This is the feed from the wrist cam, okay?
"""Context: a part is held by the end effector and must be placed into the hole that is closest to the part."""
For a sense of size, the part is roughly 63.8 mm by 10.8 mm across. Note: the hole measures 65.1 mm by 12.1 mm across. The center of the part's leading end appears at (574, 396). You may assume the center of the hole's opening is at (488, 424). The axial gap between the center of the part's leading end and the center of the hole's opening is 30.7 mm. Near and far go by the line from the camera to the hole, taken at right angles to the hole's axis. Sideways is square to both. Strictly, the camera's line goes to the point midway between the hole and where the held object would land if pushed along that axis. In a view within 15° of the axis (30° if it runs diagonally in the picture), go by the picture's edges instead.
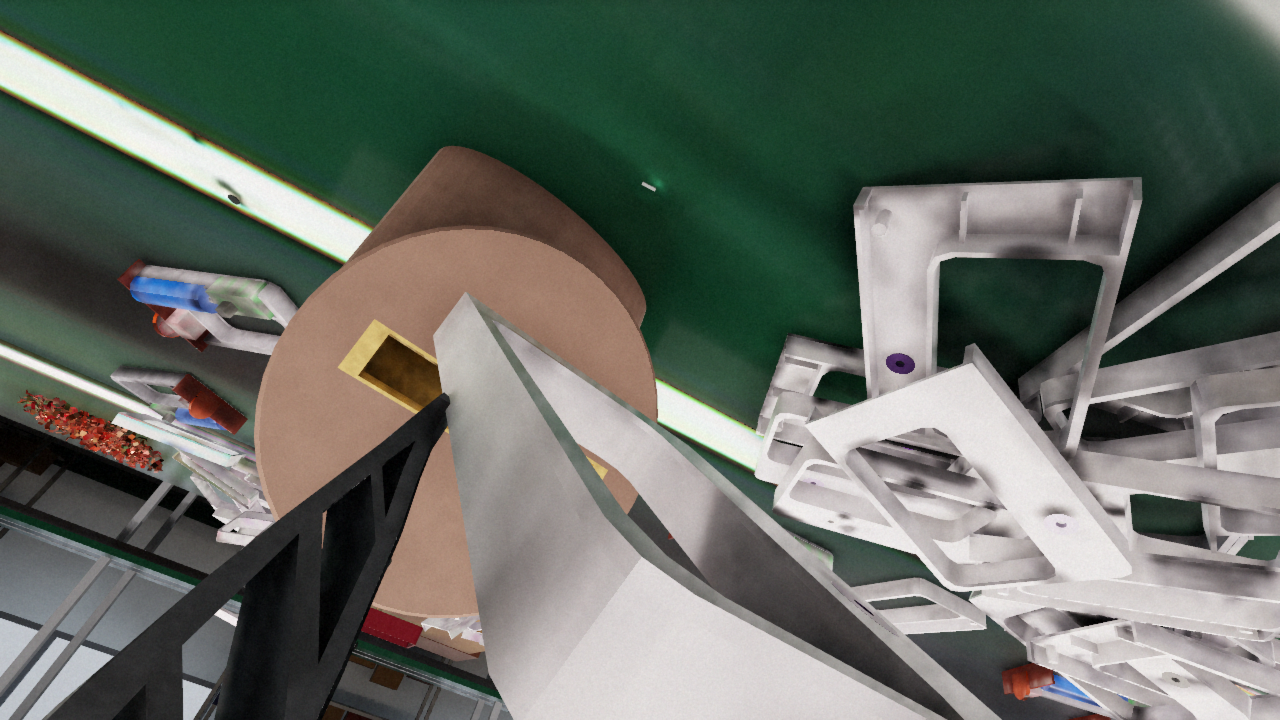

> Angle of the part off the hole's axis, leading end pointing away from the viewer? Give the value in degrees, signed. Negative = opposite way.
1
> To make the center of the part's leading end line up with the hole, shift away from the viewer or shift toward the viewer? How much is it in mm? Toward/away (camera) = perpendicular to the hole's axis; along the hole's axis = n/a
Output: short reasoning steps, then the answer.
Leading end at (574, 396), hole at (488, 424)
Gap along the axis ≈ 30.7 mm
Pushed straight in, it lands at (532, 381)
Its miss has a component of 18.6 px away from the viewer
Scale that way ≈ 3.68 px/mm
Offset = 18.6 / 3.68 = 5.1 mm
Answer: toward, 5.1 mm
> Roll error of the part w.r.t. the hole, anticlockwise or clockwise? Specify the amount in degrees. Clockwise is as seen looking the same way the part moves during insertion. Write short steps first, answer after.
Across its leading end, its midline runs from (559, 416) to (589, 376)
Matched to the hole, that would run from (559, 415) to (589, 376)
So it's rolled about 1° anticlockwise
Answer: anticlockwise, 1 degree
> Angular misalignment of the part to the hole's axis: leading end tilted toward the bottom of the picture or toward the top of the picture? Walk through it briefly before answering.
Leading end at (574, 396)
50 mm back along its center line: (663, 501)
If it were straight, that would be at (700, 440)
The difference has a component of 71.4 px toward the bottom of the picture
At about 7.02 px/mm, that's 71.4 / 7.02 = 10.2 mm
Its rear end leans asin(10.2 / 50) = 12° that way, so its leading end points toward the top of the picture
Answer: up
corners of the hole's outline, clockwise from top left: (389, 333), (594, 465), (571, 502), (358, 375)
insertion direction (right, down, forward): [-0.46, -0.07, 0.88]
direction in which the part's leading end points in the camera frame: [-0.36, -0.24, 0.90]
